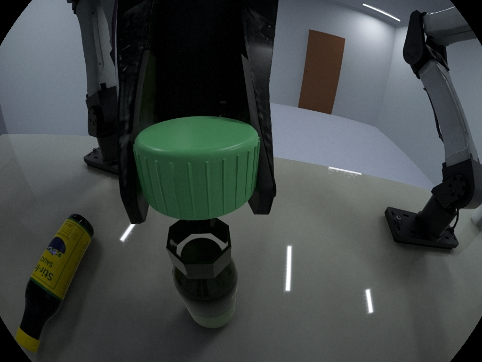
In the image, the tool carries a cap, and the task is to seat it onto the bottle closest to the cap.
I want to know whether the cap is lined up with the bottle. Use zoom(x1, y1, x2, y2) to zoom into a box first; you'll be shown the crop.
zoom(90, 100, 330, 340)
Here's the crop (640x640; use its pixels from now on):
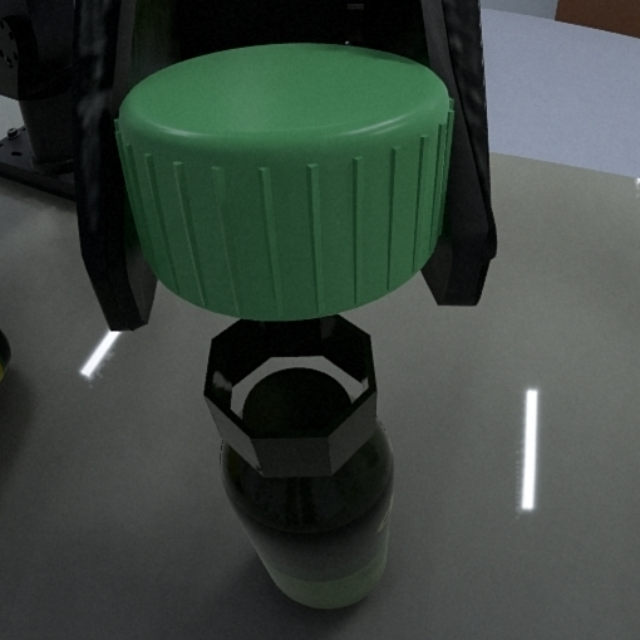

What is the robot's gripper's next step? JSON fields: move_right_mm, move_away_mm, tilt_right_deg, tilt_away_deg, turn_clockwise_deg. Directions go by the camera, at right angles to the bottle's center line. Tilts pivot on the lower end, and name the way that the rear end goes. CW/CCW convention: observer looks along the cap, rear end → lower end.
{"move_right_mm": -2.6, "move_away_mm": 3.6, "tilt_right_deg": 0, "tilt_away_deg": -4, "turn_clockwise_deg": 0}

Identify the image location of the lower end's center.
[290, 219]

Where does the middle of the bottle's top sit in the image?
[289, 365]

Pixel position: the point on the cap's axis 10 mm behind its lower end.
[285, 144]

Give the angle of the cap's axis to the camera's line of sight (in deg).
58

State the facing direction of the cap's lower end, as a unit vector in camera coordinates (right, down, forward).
[-0.05, 0.85, 0.53]

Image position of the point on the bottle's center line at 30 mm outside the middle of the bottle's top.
[270, 225]

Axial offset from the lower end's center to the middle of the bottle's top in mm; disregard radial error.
33.3 mm

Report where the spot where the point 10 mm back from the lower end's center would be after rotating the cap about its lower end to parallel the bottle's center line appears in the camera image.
[285, 147]

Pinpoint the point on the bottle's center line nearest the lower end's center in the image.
[268, 204]

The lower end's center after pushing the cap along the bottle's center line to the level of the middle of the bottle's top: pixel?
[306, 379]
